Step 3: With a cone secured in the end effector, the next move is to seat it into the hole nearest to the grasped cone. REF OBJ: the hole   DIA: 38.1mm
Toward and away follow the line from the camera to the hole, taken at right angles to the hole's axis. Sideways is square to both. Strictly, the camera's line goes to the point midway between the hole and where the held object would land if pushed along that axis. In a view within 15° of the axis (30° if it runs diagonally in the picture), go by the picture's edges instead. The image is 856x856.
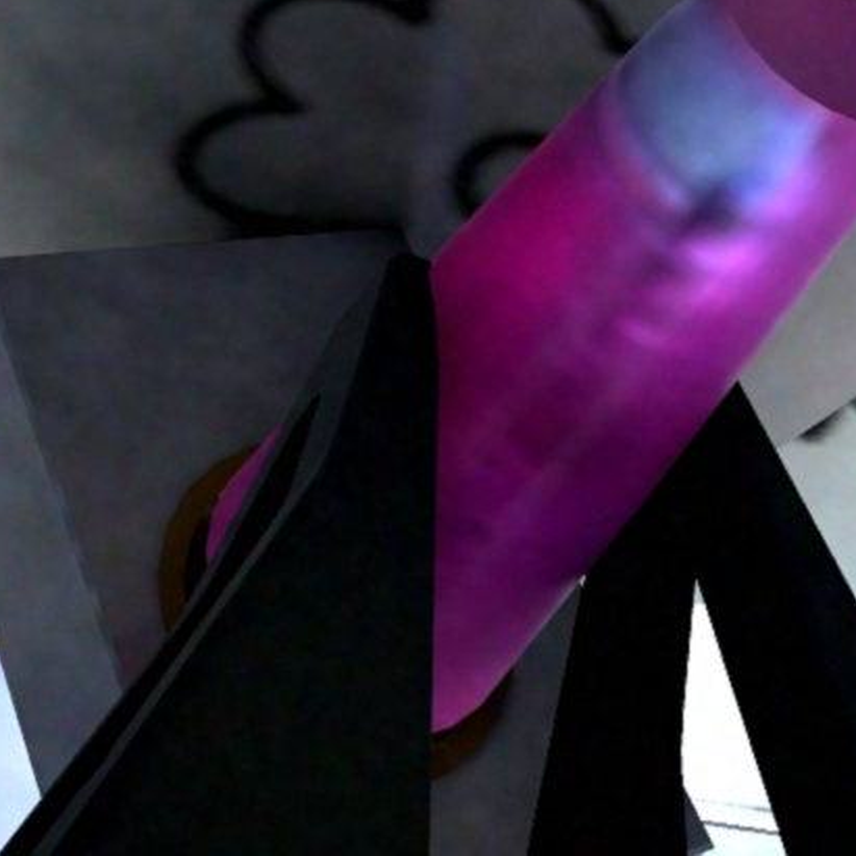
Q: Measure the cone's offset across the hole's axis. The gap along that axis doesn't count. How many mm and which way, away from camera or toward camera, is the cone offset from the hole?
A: 3 mm toward the camera.
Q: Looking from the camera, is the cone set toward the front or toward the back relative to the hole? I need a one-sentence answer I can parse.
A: It is set toward the front.
